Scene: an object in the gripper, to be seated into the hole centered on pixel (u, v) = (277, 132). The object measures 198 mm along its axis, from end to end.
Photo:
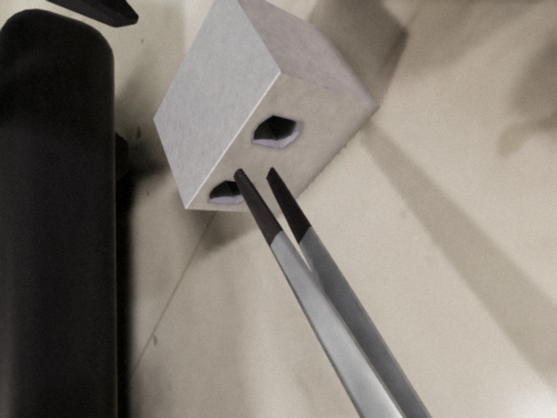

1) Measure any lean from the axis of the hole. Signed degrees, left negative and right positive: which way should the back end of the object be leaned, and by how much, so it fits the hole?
-4°
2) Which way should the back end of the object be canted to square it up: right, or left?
It should be canted left.
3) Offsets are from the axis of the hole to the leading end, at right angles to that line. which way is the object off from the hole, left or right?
left
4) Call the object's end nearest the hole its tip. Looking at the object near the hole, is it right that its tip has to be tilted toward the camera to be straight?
Yes
